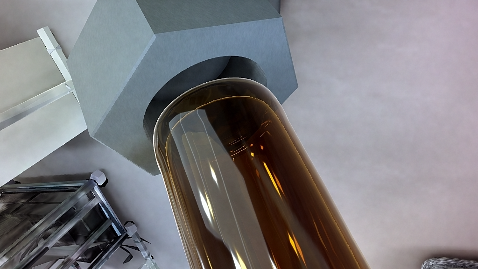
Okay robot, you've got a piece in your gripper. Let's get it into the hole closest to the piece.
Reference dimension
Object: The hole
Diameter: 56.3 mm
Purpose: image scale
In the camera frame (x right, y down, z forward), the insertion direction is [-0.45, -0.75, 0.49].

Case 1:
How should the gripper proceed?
Tilt the piece's tail end 6° right, pivoting on its leading end. Then slide it straight in.
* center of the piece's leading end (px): (213, 117)
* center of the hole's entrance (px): (208, 109)
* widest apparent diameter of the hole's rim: 135 px
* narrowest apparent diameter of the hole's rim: 79 px
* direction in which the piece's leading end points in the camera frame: [-0.36, -0.79, 0.50]
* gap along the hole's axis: 5 mm
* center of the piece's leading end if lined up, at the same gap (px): (213, 117)
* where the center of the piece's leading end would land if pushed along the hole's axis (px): (208, 109)
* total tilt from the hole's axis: 6°
